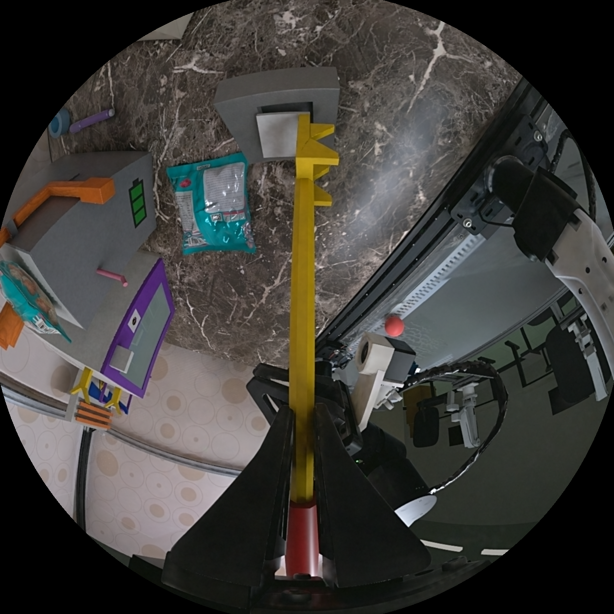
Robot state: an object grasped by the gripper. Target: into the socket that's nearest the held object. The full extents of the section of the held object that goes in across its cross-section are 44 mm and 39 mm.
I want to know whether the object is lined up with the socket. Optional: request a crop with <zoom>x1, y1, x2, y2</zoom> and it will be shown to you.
<zoom>160, 80, 410, 330</zoom>
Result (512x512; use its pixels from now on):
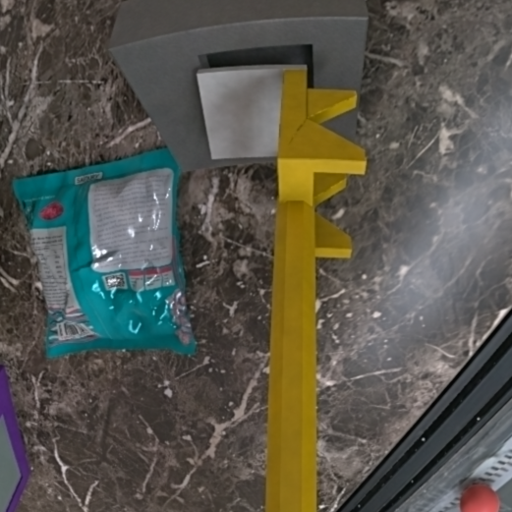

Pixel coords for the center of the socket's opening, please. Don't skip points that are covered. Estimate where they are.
(261, 85)

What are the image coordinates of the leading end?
(255, 111)

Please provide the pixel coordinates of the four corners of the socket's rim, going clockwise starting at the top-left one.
(197, 55), (312, 43), (315, 115), (221, 122)

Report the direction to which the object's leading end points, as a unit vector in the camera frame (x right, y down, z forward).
[0.01, -0.98, 0.22]

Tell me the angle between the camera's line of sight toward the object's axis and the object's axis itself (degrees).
32

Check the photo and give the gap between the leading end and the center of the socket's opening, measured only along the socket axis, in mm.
10.2

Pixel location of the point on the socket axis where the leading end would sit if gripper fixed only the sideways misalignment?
(261, 103)

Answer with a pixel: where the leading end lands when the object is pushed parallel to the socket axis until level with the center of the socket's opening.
(255, 93)

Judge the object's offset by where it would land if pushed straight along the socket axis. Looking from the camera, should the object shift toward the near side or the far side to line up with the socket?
Near side

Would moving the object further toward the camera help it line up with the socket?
Yes

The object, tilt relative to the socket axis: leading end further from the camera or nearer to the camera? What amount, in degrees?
19 deg further

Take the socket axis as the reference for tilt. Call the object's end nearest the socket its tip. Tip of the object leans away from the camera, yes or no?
Yes

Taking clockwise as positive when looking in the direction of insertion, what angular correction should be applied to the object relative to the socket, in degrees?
-3°

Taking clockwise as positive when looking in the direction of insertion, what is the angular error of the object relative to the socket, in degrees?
3°

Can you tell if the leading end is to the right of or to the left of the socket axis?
Left

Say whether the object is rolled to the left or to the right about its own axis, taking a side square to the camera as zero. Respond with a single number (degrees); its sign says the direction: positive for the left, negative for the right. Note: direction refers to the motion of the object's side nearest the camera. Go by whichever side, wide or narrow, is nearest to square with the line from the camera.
10

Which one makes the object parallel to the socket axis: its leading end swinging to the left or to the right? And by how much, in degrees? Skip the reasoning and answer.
3 deg left

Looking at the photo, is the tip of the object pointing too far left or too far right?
It's pointing too far right.
